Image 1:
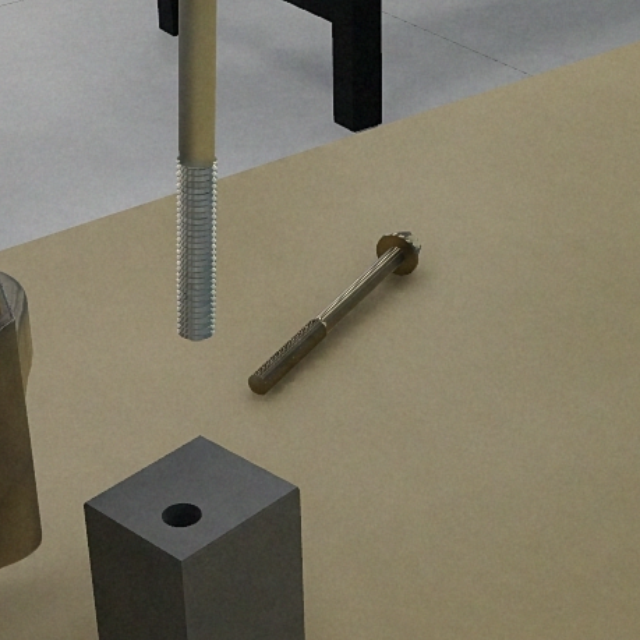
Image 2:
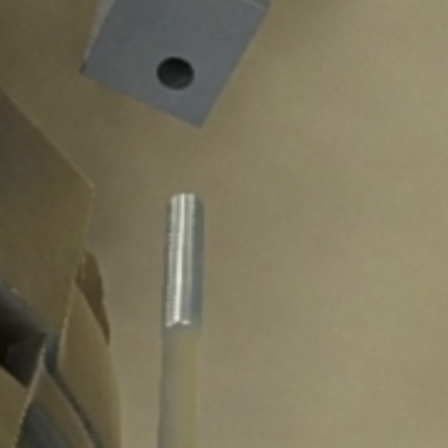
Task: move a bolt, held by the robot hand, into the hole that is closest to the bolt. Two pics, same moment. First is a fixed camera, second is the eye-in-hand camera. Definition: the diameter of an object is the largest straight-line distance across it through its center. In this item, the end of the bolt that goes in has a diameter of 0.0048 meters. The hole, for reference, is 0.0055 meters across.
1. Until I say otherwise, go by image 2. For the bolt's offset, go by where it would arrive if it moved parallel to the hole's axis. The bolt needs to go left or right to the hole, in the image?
Left

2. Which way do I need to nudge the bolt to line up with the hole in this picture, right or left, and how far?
Left, 4 mm

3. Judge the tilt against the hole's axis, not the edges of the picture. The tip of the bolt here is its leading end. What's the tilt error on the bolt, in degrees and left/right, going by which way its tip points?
4° left

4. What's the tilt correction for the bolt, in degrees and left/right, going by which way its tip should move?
4° right

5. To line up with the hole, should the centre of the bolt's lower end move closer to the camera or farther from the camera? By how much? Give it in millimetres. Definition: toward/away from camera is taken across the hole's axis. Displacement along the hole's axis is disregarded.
0 mm
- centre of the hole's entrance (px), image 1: [181, 515]
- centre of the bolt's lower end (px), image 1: [196, 334]
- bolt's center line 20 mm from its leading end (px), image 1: [196, 191]
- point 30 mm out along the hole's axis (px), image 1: [166, 322]
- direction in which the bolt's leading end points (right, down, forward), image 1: [0.00, 0.85, 0.53]
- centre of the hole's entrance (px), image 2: [175, 73]
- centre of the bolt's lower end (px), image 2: [185, 205]
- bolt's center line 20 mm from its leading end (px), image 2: [182, 310]
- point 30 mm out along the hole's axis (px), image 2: [152, 202]
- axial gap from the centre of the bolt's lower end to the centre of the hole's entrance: 29 mm
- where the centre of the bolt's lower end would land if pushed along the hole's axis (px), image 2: [204, 79]
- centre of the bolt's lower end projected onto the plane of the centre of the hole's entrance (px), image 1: [208, 523]

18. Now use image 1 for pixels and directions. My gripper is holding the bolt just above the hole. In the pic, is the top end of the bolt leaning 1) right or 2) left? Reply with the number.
1

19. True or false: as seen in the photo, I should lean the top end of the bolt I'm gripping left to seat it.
True
